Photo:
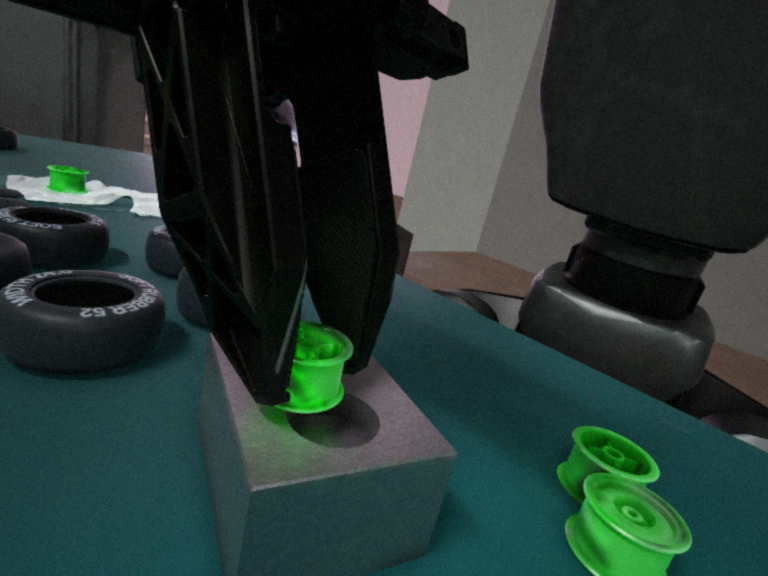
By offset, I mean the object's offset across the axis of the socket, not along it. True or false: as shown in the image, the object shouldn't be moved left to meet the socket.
True
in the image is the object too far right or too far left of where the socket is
too far left
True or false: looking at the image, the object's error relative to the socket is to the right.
False
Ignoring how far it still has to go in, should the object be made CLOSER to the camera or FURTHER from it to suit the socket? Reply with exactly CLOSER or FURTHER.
CLOSER
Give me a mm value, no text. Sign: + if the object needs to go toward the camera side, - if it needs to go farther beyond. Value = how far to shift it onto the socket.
4.2
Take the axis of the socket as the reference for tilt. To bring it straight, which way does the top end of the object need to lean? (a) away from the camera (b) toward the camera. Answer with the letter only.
a
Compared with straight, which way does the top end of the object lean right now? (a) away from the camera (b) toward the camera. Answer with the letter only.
b
